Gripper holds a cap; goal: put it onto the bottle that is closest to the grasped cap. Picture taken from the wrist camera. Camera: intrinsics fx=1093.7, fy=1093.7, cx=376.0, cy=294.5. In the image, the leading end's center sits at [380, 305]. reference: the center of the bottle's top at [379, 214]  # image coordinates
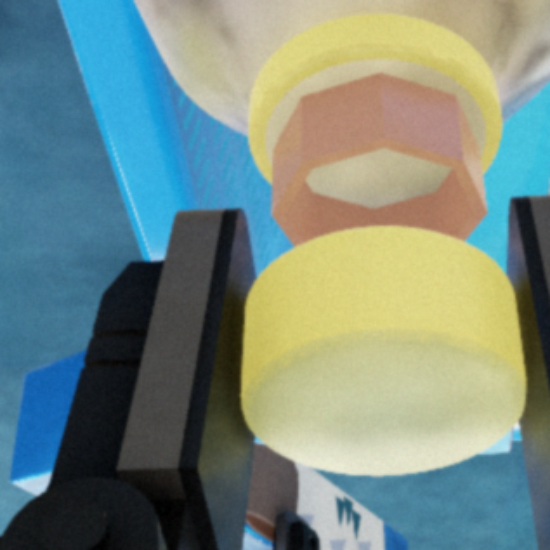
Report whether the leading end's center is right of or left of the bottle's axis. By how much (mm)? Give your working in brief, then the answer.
Leading end at [380, 305], bottle at [379, 214]
Gap along the axis ≈ 10.0 mm
Pushed straight on, it lands at [376, 234]
Its miss has a component of 4.2 px left
Scale that way ≈ 8.83 px/mm
Offset = 4.2 / 8.83 = 0.5 mm
So: Left, 0.5 mm
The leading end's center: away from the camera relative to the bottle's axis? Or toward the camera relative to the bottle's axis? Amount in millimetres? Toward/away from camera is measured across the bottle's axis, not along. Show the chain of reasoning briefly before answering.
Leading end at [380, 305], bottle at [379, 214]
Gap along the axis ≈ 10.0 mm
Pushed straight on, it lands at [376, 234]
Its miss has a component of 20.1 px away from the camera
Scale that way ≈ 5.61 px/mm
Offset = 20.1 / 5.61 = 3.6 mm
So: Away, 3.6 mm
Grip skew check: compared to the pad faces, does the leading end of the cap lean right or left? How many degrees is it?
Left, 1 deg
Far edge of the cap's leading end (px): [384, 376]
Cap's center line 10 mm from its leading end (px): [383, 384]
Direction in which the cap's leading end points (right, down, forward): [-0.04, -0.81, 0.59]
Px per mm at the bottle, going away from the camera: 5.7
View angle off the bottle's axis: 50 deg
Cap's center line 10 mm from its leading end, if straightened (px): [384, 384]
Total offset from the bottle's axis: 3.6 mm
